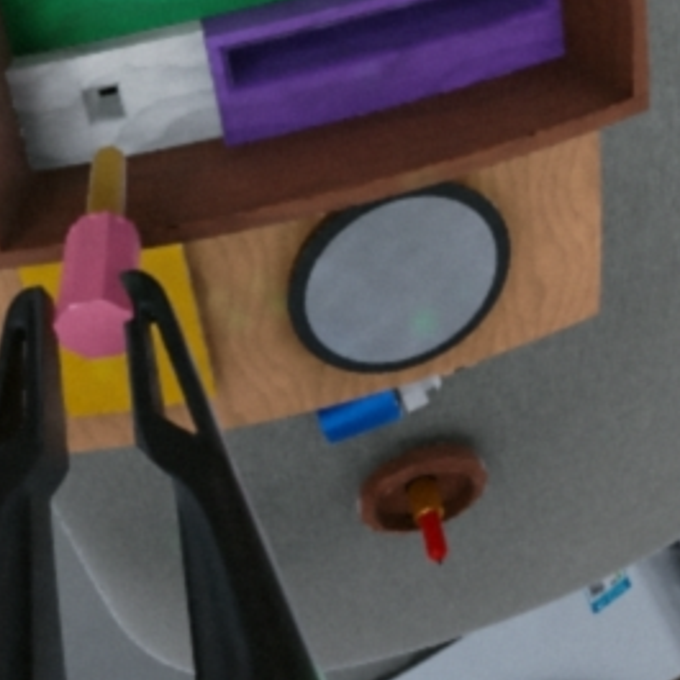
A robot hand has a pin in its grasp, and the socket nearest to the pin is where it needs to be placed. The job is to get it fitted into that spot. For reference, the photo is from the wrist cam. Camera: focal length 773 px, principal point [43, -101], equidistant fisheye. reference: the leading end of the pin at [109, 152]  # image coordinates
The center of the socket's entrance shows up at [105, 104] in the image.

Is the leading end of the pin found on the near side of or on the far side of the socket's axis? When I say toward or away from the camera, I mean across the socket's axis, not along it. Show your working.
Leading end at [109, 152], socket at [105, 104]
Gap along the axis ≈ 20.0 mm
Pushed straight in, it lands at [115, 115]
Its miss has a component of 9.1 px to the far side
Scale that way ≈ 4.22 px/mm
Offset = 9.1 / 4.22 = 2.2 mm
Final answer: Far side
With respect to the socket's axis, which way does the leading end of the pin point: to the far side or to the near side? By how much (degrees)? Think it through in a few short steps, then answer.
Leading end at [109, 152]
50 mm back along its center line: [97, 323]
If it were straight, that would be at [84, 298]
The difference has a component of 23.7 px to the far side
At about 5.65 px/mm, that's 23.7 / 5.65 = 4.2 mm
Its back end leans asin(4.2 / 50) = 5° that way, so its leading end points to the near side
Final answer: Near side, 5°
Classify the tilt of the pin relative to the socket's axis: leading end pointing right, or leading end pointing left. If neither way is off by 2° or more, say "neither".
Left
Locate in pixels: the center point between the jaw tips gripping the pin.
[93, 277]
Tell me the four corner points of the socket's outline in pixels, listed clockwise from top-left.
[82, 91], [119, 84], [127, 118], [91, 125]
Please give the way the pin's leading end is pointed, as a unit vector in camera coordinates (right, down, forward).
[0.11, -0.19, 0.98]
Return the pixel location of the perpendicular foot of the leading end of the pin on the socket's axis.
[98, 140]
